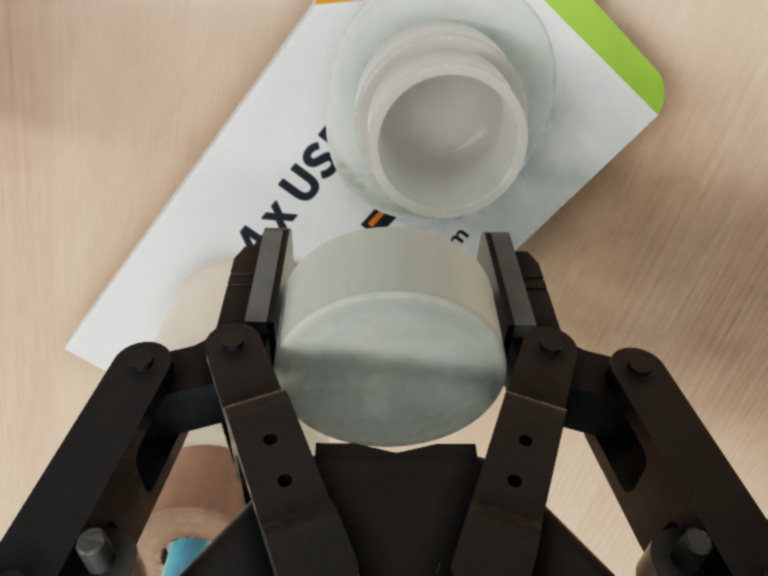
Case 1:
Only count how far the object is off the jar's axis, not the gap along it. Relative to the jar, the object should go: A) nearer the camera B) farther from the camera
A
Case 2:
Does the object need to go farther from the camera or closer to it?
Closer to the camera, by 28.2 mm.
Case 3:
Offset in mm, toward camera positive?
-28.2 mm
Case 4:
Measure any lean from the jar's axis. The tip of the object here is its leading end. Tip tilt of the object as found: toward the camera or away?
As found, the tip is tilted 10° toward the camera.
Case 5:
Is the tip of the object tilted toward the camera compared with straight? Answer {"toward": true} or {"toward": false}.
{"toward": true}
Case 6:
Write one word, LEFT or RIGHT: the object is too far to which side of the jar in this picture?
LEFT
